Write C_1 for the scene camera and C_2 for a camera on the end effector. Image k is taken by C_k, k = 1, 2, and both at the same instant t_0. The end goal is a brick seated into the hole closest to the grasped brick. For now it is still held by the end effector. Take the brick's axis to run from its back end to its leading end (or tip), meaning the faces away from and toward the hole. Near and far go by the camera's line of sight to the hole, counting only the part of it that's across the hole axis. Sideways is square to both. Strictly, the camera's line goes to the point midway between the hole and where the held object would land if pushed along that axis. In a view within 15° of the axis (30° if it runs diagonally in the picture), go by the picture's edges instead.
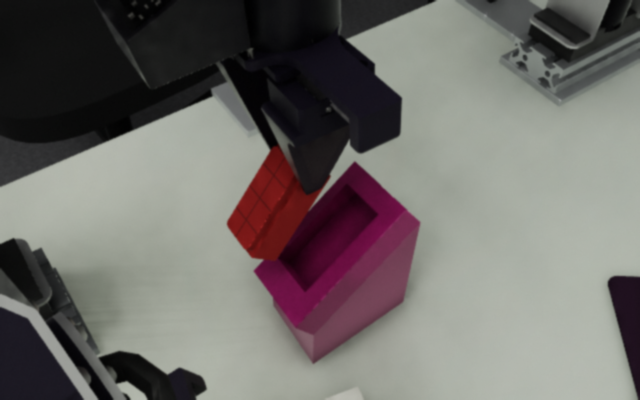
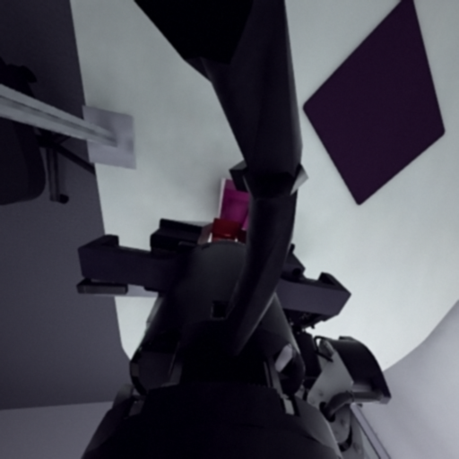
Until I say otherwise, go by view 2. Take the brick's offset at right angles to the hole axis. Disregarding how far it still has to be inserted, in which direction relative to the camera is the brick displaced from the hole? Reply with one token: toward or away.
toward
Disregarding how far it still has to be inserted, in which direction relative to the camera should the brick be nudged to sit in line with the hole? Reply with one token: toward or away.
away
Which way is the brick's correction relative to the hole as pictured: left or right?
Right
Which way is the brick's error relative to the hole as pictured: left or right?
Left
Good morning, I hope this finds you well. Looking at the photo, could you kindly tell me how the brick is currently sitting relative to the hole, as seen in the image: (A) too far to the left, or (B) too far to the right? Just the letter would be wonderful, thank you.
A
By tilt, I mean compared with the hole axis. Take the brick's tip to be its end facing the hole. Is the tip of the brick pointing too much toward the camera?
Yes
